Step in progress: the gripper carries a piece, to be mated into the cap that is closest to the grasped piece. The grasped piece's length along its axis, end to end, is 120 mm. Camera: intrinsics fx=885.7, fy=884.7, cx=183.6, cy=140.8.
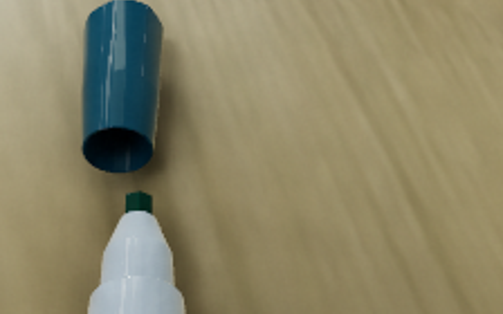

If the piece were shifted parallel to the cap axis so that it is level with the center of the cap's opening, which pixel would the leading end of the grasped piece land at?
(137,150)
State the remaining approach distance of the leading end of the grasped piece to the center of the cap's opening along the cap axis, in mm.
10 mm
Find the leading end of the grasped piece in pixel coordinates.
(136,192)
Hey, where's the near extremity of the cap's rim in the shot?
(118,127)
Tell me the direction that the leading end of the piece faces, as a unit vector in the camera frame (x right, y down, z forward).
[-0.02, -0.72, 0.69]
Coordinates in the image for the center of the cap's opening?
(117,150)
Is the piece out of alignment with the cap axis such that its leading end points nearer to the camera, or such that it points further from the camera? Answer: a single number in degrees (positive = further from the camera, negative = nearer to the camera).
2
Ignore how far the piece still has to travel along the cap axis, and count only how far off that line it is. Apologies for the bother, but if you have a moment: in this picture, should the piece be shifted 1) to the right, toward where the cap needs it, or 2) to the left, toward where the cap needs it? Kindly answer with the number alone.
2
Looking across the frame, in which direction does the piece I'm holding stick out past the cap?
To the right.
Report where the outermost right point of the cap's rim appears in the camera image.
(151,151)
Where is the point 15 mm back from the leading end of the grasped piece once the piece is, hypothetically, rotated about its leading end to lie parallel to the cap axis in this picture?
(134,260)
